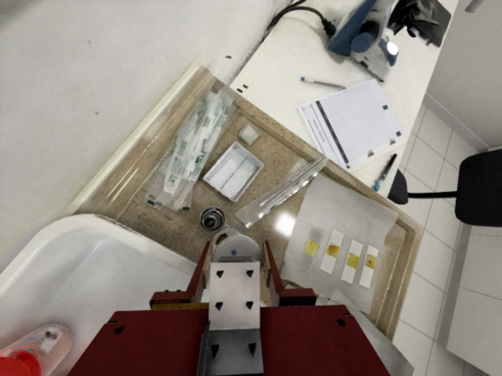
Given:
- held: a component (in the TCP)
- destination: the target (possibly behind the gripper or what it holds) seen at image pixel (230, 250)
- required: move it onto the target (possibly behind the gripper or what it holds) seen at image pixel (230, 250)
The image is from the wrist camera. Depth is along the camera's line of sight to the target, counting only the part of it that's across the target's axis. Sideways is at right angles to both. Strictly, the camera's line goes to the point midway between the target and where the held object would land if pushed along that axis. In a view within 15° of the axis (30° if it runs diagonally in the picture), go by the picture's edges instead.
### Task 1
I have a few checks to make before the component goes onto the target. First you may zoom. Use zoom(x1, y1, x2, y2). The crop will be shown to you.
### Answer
zoom(170, 200, 270, 300)
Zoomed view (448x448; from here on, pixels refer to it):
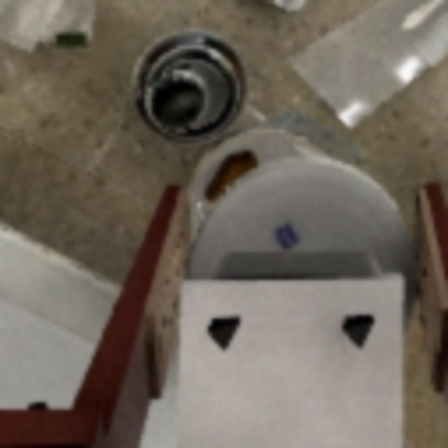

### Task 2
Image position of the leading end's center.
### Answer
(303, 269)

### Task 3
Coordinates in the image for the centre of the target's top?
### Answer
(271, 226)

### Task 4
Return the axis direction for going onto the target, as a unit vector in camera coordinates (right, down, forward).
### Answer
[-0.23, 0.13, 0.96]

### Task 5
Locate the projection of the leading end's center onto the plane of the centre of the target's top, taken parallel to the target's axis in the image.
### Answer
(286, 238)

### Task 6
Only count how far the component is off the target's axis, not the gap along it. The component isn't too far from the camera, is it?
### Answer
Yes, it is.

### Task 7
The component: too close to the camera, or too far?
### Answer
Too far

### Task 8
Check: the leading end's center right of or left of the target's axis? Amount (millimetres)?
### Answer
right, 2.3 mm

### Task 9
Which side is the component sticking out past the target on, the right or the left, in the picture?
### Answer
right

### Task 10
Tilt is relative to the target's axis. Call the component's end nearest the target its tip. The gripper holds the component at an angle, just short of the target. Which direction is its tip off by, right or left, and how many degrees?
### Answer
Right, 9 degrees

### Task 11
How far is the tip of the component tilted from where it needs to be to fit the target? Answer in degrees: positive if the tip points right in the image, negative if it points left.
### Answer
+9°
